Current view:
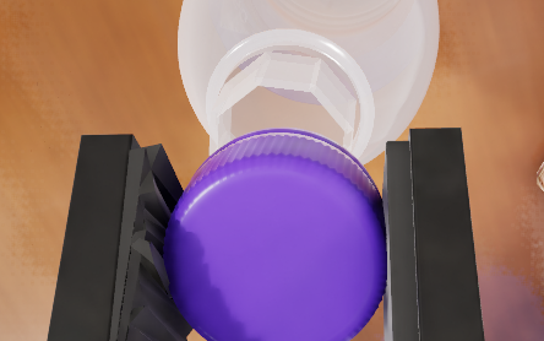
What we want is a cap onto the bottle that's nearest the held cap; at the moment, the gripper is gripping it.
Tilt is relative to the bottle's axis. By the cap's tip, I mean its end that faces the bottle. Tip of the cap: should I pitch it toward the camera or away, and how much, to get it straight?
Toward, 10°

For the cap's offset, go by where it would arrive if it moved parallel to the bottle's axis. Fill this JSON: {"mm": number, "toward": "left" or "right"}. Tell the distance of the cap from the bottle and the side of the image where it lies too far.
{"mm": 3.4, "toward": "right"}

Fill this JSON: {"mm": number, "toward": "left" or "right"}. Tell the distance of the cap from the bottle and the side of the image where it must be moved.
{"mm": 3.4, "toward": "left"}

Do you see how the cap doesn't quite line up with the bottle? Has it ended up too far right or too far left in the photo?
It's ended up too far right.

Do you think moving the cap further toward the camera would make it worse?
No

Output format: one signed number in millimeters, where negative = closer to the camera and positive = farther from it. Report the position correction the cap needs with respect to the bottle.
-4.8
